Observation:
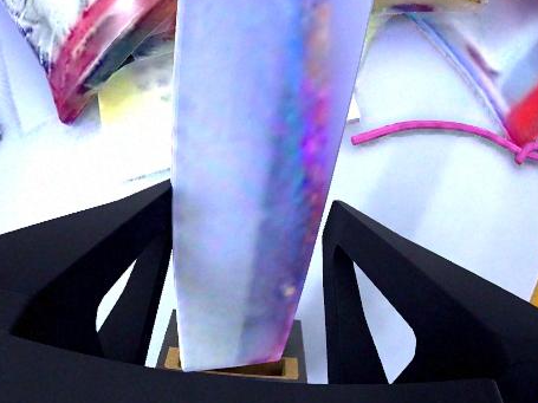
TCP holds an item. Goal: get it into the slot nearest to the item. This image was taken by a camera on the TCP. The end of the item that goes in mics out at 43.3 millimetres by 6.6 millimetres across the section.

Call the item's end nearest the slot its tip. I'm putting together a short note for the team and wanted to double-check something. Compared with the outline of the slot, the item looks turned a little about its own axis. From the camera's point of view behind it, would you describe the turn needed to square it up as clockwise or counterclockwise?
Clockwise

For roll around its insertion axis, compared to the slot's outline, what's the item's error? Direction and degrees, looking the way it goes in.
Counterclockwise 17°

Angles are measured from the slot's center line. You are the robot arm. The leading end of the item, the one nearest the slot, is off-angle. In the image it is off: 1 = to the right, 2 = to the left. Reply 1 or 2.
2

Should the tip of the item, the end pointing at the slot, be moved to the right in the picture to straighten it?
Yes

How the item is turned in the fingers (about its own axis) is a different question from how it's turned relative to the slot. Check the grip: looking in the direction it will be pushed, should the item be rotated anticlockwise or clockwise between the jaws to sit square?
It should be rotated clockwise between the jaws.

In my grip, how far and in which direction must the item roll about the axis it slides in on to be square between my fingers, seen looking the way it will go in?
16° clockwise

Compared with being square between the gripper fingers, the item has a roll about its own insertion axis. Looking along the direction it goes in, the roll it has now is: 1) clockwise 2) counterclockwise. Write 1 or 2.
2

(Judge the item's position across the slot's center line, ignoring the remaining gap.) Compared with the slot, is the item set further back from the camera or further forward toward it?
Further forward

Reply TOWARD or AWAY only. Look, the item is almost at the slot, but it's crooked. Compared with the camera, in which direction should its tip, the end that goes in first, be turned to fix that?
TOWARD

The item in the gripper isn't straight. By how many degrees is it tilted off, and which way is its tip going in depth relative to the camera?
5°, tip away from the camera
